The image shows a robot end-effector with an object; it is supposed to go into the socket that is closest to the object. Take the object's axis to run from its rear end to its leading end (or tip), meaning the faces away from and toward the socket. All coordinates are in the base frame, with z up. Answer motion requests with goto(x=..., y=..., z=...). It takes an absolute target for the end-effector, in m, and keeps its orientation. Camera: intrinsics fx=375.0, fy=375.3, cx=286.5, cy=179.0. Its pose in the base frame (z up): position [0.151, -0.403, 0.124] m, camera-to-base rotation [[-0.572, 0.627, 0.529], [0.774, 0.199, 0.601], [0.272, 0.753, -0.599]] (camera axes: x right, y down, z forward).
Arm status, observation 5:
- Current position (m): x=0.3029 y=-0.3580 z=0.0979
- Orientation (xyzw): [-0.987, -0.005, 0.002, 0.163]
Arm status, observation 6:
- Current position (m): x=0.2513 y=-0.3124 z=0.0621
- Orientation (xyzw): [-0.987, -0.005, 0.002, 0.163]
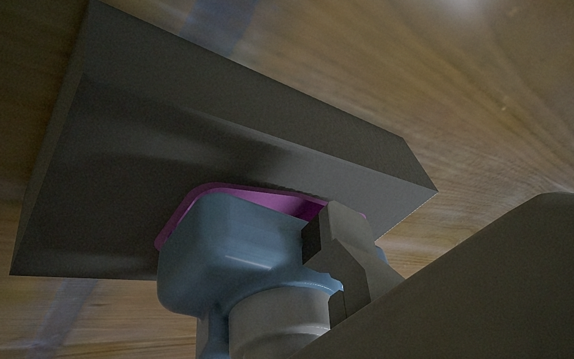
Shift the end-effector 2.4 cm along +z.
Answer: goto(x=0.2513, y=-0.3124, z=0.0861)
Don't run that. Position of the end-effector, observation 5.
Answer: x=0.3029 y=-0.3580 z=0.0979
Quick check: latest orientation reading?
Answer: [-0.987, -0.005, 0.002, 0.163]
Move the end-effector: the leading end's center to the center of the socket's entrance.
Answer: goto(x=0.2615, y=-0.3048, z=0.0461)
